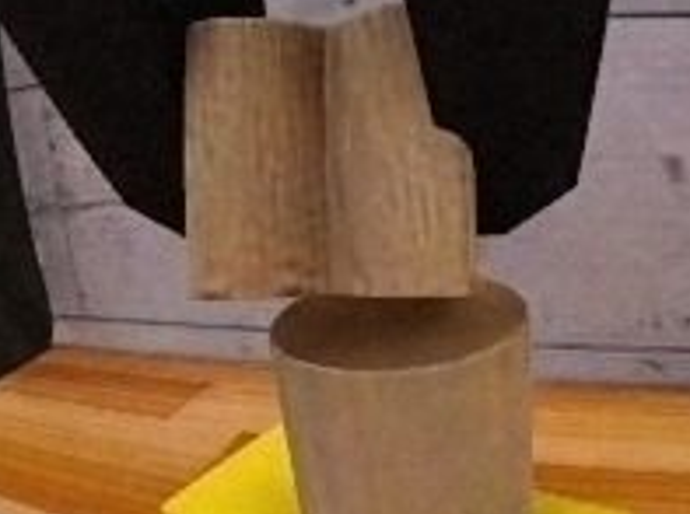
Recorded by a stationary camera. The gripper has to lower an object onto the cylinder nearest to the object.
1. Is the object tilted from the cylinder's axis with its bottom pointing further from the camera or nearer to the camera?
Nearer

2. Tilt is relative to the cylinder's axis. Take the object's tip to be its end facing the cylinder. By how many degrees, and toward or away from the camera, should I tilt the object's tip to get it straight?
16 degrees, away from the camera.

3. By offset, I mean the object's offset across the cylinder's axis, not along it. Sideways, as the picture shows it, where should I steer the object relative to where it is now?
Further right

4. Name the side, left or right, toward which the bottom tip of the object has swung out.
left

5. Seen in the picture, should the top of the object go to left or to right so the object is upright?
left

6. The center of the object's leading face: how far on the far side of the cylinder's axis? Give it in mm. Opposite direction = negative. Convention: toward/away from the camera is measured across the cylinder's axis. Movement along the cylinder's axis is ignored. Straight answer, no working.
-5.9

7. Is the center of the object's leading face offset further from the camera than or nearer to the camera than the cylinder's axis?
Nearer

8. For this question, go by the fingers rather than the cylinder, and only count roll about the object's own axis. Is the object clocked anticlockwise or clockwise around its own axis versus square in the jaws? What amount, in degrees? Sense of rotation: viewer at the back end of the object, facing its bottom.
Anticlockwise, 10 degrees

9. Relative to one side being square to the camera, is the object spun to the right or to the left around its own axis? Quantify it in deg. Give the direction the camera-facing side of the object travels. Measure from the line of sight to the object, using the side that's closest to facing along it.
Left, 9 degrees
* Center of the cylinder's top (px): x=398, y=312
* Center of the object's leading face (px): x=345, y=289
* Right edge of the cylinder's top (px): x=528, y=298
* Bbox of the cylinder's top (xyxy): [267, 269, 530, 371]
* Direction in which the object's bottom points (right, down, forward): [0.03, 1.00, 0.06]
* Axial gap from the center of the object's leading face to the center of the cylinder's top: 5.3 mm
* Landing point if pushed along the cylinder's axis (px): x=351, y=339
